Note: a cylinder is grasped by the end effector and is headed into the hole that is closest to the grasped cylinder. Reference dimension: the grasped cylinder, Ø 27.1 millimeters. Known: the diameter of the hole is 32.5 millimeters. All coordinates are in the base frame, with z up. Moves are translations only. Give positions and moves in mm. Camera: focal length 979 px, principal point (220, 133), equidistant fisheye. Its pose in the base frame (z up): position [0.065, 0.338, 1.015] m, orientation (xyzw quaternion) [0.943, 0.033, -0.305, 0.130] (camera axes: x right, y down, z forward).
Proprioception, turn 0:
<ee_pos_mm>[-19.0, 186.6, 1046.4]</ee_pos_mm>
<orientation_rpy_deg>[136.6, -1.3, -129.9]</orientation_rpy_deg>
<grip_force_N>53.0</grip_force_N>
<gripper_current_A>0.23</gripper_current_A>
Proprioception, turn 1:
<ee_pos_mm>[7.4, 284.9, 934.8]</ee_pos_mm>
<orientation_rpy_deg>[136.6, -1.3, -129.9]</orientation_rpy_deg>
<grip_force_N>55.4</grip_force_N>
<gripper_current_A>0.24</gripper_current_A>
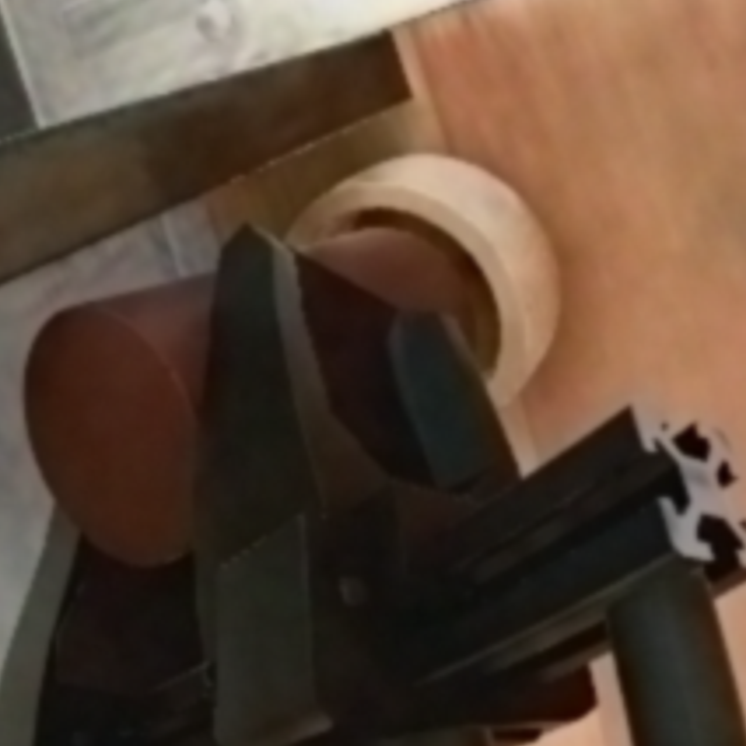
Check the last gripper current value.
0.24 A
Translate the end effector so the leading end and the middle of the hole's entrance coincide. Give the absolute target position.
[4.8, 282.7, 928.9]
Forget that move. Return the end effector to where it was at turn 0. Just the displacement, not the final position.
[-26.4, -98.3, 111.6]
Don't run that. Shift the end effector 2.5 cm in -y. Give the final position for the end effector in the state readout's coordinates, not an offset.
[7.4, 259.9, 934.8]
